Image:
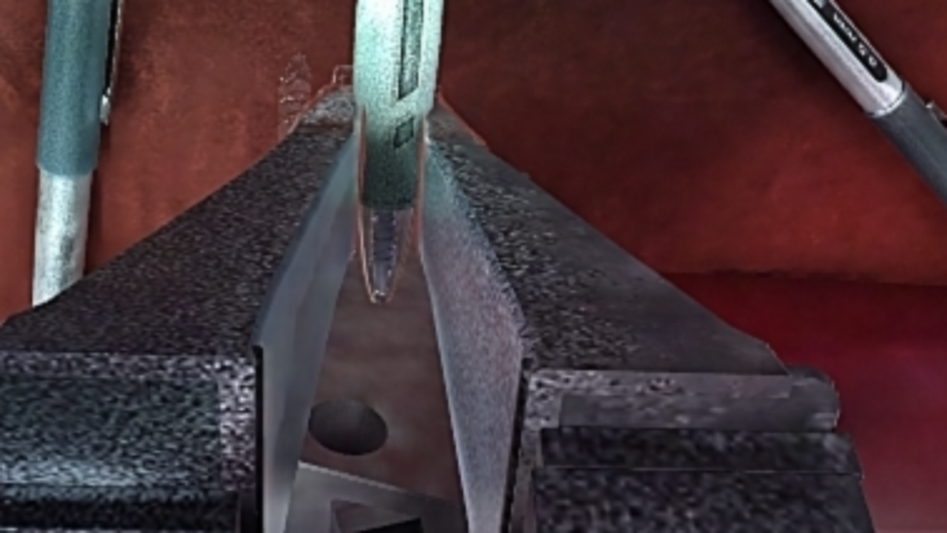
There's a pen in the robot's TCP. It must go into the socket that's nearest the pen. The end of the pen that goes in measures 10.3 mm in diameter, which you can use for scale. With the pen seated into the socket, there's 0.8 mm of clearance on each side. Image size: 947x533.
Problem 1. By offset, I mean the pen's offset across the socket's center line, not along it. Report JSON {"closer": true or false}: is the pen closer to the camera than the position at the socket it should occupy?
{"closer": false}
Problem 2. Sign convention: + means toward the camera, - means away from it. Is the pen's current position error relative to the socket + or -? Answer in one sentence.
The error is -.
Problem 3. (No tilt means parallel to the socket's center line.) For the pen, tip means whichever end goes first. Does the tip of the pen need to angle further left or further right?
Further left
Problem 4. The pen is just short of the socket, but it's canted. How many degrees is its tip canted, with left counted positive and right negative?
-9°
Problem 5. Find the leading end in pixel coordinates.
(379, 299)
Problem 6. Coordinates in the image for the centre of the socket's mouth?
(347, 426)
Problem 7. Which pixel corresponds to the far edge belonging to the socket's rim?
(353, 400)
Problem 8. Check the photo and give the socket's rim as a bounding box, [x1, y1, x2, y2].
[306, 399, 387, 455]
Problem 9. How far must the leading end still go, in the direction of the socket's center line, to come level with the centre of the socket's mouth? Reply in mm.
21 mm
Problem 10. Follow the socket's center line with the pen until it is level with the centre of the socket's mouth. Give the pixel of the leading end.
(350, 415)
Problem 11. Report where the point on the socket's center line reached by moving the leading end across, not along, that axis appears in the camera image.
(376, 309)
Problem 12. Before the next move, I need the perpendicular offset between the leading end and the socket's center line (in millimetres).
3 mm
